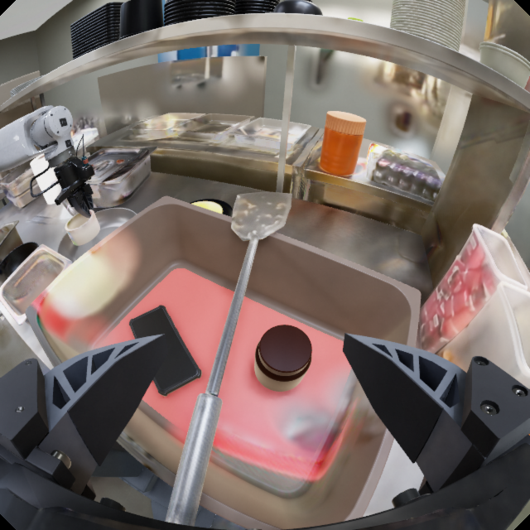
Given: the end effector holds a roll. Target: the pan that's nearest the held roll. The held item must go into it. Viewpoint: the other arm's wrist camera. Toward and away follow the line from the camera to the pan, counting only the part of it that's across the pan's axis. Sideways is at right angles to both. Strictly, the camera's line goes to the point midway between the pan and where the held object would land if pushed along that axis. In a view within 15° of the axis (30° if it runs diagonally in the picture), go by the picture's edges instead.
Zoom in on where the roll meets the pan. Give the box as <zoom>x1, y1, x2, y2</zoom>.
<zoom>0, 160, 170, 330</zoom>
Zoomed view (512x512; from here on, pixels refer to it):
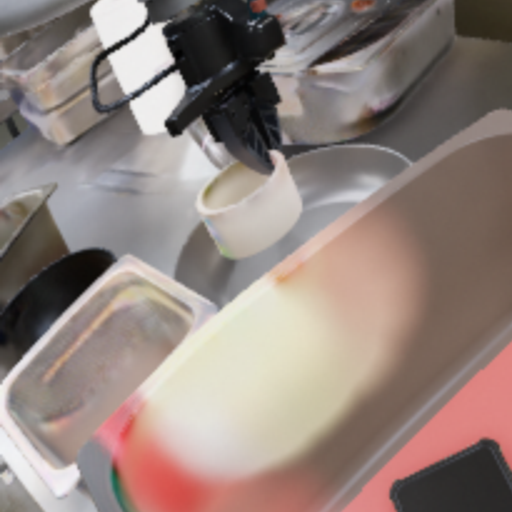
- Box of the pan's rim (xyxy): [174, 145, 419, 327]
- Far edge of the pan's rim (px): (265, 170)
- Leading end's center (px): (260, 225)
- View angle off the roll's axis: 64°
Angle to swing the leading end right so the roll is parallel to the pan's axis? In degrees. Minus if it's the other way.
-2
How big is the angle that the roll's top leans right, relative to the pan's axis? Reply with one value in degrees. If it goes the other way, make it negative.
-2
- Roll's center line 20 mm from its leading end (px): (251, 206)
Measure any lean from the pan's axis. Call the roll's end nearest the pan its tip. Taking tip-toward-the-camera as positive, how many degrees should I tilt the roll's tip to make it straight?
-3 degrees
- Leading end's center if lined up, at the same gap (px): (289, 220)
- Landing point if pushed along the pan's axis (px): (262, 229)
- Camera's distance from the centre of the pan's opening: 70.3 cm
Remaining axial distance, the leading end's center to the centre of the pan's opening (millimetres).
Can't tell exactly at this size: about 0 to 29 mm. A closer look would settle it.
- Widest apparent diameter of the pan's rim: 270 px
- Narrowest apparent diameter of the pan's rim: 142 px
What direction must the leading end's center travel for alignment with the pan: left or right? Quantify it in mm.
Can't tell exactly from this view: somewhere between 19.0 mm right and 29.0 mm right. I'd look again from closer, or from another side.
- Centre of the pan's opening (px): (291, 225)
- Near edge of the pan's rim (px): (329, 297)
